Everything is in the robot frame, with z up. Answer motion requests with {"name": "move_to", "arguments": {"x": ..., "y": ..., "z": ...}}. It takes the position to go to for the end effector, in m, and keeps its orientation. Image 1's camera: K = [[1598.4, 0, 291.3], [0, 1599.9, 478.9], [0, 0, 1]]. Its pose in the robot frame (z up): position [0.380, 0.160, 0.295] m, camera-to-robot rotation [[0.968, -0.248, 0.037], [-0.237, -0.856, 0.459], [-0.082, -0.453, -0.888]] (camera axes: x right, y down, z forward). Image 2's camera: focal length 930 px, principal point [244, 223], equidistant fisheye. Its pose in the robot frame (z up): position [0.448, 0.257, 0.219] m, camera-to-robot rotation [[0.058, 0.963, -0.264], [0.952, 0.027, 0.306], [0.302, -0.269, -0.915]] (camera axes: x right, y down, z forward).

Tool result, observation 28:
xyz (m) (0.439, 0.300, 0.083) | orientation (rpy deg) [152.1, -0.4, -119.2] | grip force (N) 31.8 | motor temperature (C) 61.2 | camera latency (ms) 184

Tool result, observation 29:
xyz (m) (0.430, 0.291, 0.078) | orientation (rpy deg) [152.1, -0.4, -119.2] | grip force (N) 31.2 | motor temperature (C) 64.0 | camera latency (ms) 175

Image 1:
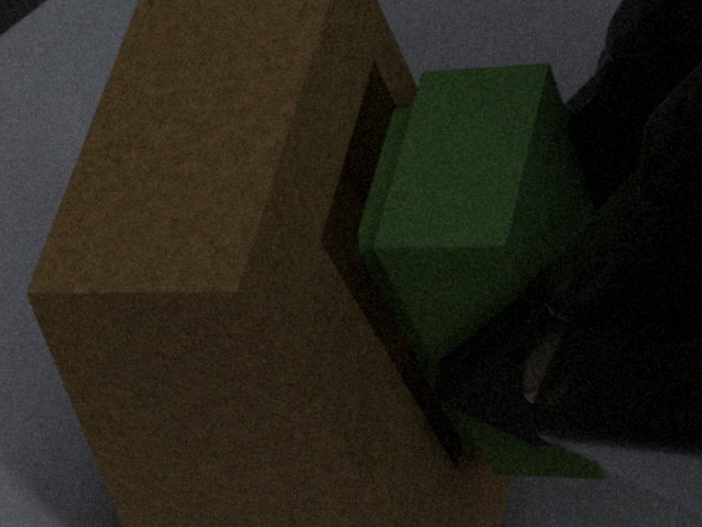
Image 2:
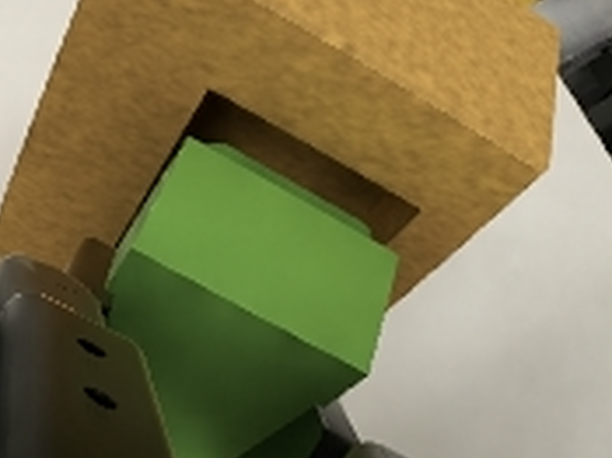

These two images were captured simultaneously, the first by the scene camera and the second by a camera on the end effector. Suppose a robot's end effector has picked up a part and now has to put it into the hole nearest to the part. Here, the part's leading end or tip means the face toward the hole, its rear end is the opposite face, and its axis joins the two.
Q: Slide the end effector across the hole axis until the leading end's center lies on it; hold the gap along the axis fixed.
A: {"name": "move_to", "arguments": {"x": 0.430, "y": 0.291, "z": 0.080}}
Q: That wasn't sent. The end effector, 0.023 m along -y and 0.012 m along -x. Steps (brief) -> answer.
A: Now at (0.430, 0.291, 0.078)
Move by (-0.012, -0.023, 0.000)
x: 0.430 - 0.012 = 0.418
y: 0.291 - 0.023 = 0.268
z: 0.078 + 0.000 = 0.078
So: {"name": "move_to", "arguments": {"x": 0.418, "y": 0.268, "z": 0.078}}
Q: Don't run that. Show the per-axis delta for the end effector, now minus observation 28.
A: (-0.009, -0.009, -0.005)
